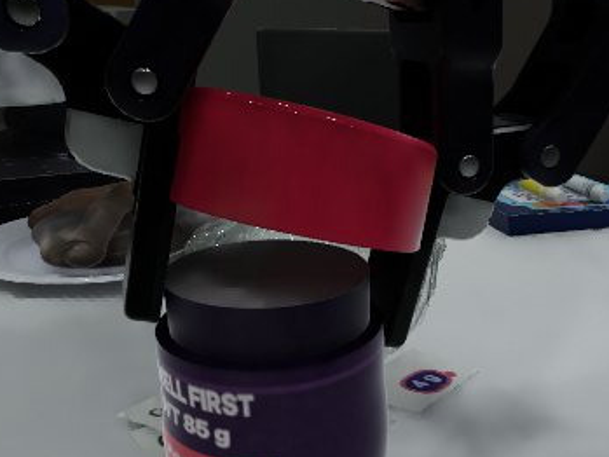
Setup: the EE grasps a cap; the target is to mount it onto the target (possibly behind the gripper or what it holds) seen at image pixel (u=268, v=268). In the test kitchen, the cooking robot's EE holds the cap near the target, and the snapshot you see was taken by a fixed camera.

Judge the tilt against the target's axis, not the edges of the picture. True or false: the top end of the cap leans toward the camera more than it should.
False

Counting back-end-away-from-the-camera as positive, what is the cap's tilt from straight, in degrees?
10 degrees

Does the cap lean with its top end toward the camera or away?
away

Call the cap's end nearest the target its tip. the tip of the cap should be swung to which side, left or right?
right

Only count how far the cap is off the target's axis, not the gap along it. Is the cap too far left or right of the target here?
right
